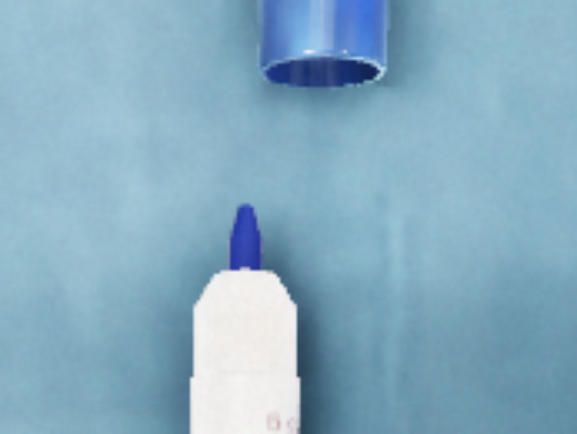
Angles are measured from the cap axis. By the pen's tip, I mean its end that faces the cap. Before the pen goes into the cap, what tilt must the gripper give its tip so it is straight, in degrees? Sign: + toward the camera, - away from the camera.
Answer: +7°
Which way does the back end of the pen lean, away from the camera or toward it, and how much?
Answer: Toward the camera, 7 degrees.
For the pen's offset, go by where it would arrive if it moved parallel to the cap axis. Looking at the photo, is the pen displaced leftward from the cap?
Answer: Yes
